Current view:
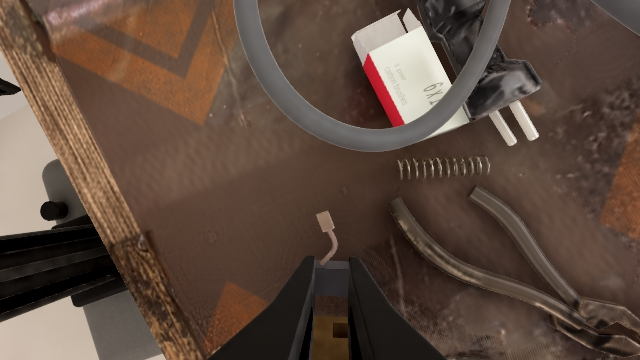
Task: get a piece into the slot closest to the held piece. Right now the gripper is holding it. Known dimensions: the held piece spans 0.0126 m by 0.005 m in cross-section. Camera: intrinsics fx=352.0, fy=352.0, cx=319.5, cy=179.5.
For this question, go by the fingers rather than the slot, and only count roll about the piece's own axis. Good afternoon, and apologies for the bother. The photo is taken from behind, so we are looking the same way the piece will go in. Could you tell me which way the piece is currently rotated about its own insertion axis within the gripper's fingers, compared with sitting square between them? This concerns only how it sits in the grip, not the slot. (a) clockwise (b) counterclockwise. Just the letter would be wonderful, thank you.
a
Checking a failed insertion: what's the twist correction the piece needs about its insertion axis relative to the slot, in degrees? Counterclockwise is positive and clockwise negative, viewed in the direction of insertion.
5°
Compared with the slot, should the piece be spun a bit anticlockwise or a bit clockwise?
anticlockwise
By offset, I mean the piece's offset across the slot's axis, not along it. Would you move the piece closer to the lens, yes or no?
No
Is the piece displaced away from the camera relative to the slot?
No
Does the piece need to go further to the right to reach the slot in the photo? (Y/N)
Y
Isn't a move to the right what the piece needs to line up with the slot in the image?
Yes
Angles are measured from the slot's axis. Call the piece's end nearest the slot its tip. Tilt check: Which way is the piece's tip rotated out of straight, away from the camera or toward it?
The tip is rotated 4° toward the camera.
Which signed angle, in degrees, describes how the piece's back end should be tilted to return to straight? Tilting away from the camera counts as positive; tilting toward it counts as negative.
-4°
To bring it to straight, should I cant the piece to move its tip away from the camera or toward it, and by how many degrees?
Tip away from the camera, 4°
